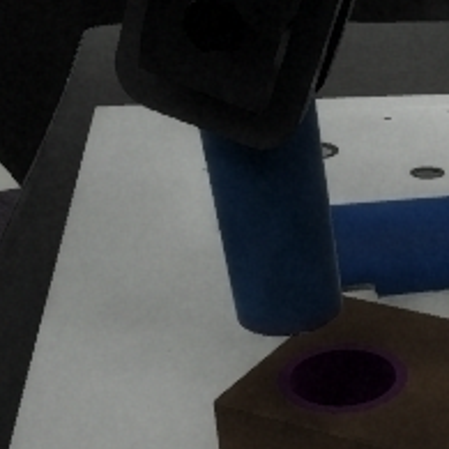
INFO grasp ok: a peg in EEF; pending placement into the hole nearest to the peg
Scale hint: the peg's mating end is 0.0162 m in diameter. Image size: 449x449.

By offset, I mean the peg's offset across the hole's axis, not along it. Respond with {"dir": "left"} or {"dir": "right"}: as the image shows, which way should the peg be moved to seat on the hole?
{"dir": "right"}
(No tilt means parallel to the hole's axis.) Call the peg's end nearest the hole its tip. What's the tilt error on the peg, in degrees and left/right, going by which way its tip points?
4° right
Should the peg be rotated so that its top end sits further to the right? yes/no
yes
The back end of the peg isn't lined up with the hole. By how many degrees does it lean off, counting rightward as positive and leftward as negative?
-4°
